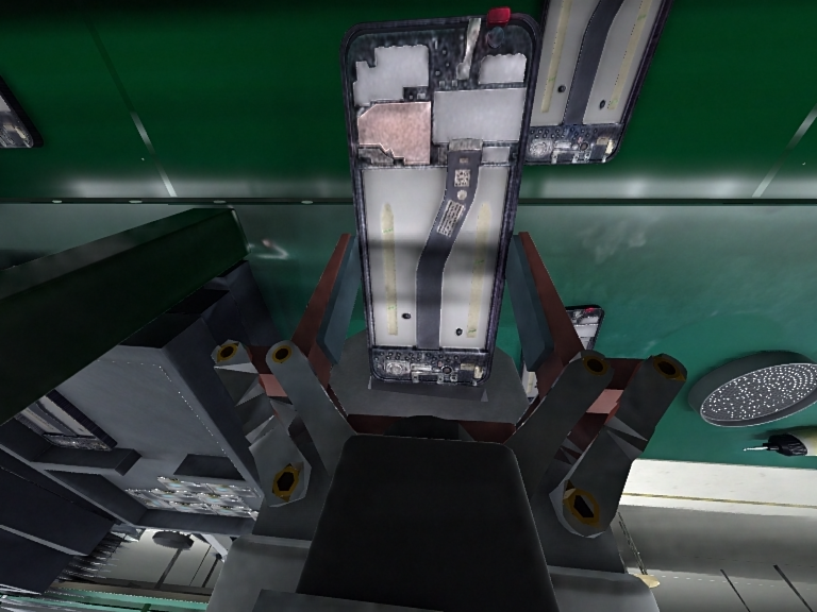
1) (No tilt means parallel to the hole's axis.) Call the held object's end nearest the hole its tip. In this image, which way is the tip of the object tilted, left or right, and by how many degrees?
Right, 7 degrees
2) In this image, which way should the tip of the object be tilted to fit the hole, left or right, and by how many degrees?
Left, 7 degrees
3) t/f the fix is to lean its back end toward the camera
true
